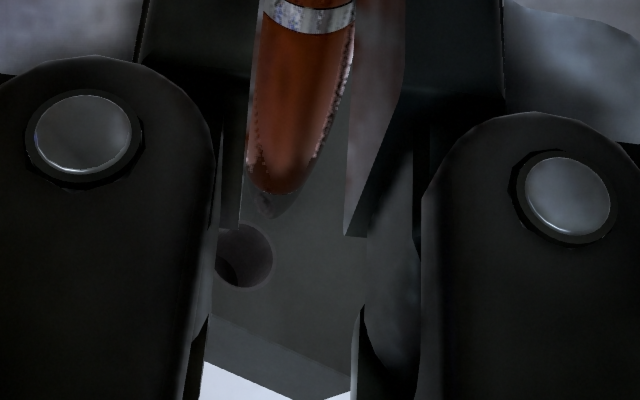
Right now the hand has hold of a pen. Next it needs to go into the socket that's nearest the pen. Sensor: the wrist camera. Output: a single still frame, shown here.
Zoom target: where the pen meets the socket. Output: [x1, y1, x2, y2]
[140, 70, 420, 350]
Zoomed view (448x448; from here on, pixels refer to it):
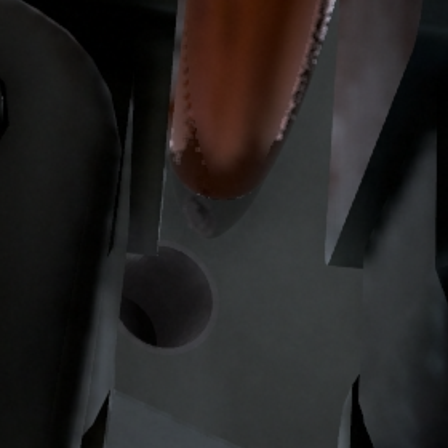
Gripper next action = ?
Swing the pen's back end 19° right and 3° down in the image, pivoting on its leading end. Move the pen 1.3 mm left and 5.5 mm down in the image. Then slide it straight in.
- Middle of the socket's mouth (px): x=163, y=296
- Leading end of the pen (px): x=207, y=224
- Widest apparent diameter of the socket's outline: 107 px
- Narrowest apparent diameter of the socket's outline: 95 px
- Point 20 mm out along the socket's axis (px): x=240, y=232
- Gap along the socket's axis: 8.6 mm
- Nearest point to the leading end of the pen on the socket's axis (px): x=194, y=270
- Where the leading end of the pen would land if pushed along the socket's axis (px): x=176, y=251
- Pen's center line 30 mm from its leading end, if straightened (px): x=346, y=99
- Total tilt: 19°
